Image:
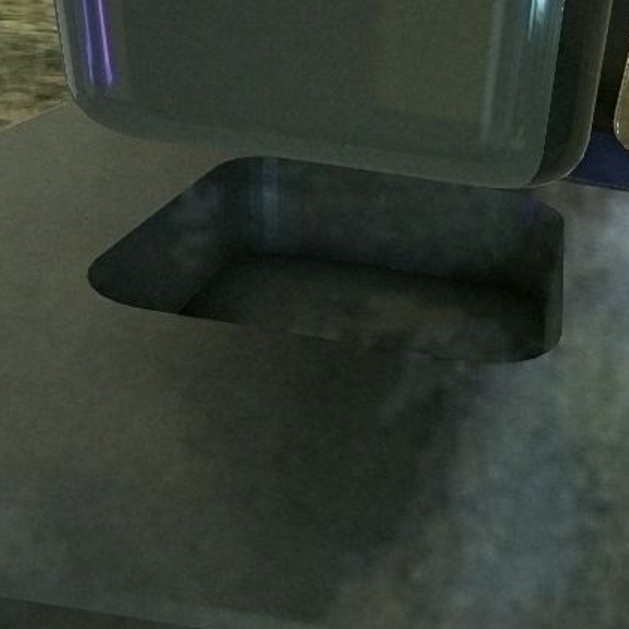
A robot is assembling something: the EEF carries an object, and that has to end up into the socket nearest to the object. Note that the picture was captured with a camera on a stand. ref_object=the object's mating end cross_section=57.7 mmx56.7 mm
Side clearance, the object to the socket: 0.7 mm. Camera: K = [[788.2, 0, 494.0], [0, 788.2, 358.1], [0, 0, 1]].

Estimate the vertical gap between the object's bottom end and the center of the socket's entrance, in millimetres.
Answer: 16.9 mm
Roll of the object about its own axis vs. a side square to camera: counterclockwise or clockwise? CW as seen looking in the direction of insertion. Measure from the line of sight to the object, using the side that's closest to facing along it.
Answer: Clockwise
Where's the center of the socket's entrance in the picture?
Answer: [365, 236]
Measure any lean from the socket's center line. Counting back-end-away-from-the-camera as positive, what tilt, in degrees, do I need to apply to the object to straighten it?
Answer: -2 degrees
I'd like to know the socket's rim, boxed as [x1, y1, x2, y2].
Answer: [50, 147, 564, 376]
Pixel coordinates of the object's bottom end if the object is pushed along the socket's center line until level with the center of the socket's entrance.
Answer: [365, 236]
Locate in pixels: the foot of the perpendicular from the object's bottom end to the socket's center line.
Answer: [371, 119]
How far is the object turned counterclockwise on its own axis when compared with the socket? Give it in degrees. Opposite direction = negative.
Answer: -1
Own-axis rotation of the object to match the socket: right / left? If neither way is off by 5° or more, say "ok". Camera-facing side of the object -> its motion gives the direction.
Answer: ok
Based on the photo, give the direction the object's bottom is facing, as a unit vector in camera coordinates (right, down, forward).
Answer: [-0.11, 0.87, 0.48]
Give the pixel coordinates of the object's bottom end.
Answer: [372, 119]
